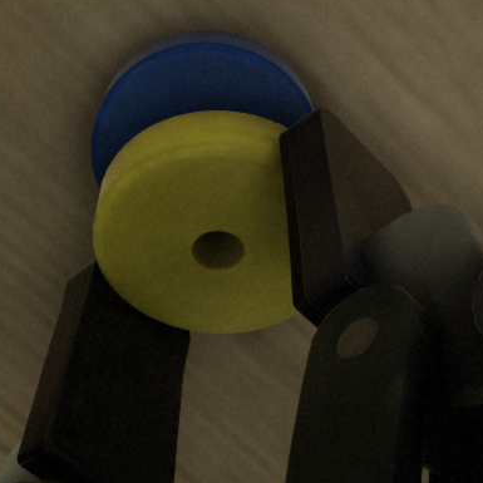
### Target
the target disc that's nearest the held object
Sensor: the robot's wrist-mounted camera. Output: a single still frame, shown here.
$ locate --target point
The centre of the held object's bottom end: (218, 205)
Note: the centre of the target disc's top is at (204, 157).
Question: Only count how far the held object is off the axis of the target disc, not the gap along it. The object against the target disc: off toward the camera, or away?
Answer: away

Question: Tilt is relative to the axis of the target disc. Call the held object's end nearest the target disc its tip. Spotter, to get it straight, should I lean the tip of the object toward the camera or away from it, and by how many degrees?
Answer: Away from the camera, 15°

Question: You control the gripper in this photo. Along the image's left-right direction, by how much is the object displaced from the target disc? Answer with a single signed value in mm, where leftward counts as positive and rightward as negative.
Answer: -3 mm

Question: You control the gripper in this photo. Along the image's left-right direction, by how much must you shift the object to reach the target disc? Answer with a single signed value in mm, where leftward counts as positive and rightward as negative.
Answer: +3 mm
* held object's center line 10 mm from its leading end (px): (217, 250)
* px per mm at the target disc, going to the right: 6.2
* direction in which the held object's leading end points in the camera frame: [0.06, -0.58, 0.82]
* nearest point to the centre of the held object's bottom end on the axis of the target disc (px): (203, 173)
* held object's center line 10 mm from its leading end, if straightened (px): (217, 235)
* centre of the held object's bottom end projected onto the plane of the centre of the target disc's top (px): (218, 188)
